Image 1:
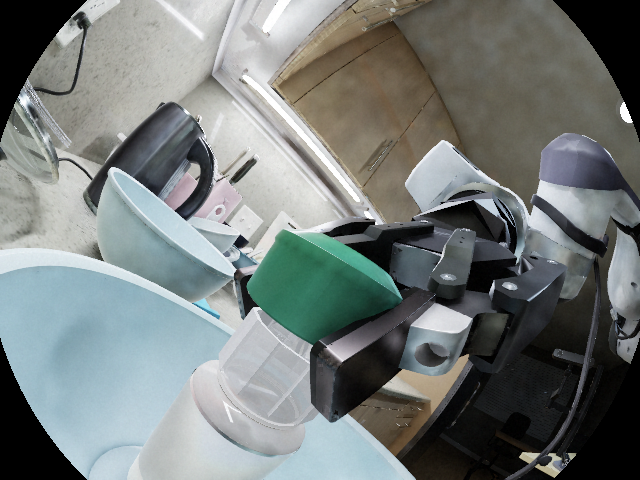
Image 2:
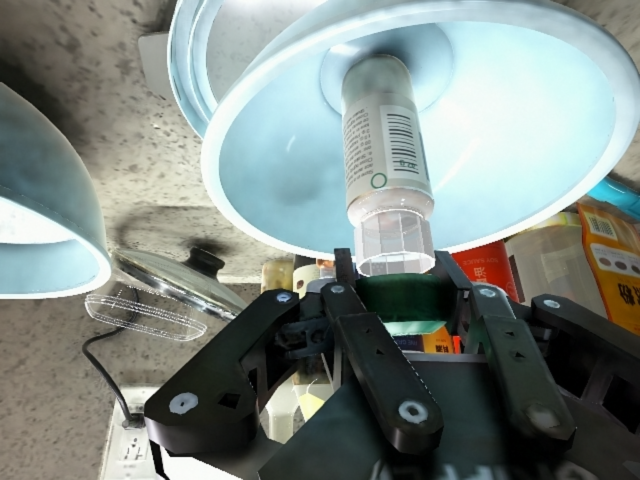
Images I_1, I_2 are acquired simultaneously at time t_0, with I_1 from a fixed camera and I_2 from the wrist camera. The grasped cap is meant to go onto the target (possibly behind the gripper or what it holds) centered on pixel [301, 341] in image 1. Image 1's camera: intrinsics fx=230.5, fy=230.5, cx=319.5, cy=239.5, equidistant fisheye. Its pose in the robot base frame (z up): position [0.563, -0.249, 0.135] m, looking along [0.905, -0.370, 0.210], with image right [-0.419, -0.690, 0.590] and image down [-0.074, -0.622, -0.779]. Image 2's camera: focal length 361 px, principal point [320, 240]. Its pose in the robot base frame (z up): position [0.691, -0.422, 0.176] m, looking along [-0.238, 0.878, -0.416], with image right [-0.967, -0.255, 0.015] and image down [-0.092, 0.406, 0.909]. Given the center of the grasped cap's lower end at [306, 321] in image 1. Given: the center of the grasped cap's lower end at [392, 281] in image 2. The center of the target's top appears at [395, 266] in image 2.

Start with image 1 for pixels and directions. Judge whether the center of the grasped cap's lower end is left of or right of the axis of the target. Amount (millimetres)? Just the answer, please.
left, 2.6 mm

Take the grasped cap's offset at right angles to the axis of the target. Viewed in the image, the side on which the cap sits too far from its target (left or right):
Left

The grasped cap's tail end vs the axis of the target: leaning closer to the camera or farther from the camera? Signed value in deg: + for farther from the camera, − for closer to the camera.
-6

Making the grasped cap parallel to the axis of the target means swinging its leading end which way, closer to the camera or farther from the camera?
closer

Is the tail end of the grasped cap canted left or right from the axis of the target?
left

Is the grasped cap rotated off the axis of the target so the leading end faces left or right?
right
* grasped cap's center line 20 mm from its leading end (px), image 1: [343, 263]
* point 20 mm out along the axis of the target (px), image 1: [342, 287]
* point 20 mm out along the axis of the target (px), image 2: [400, 311]
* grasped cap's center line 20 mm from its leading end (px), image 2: [397, 327]
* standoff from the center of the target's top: 5.9 mm
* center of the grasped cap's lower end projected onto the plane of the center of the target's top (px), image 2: [391, 268]
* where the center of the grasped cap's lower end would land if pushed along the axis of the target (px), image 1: [294, 336]
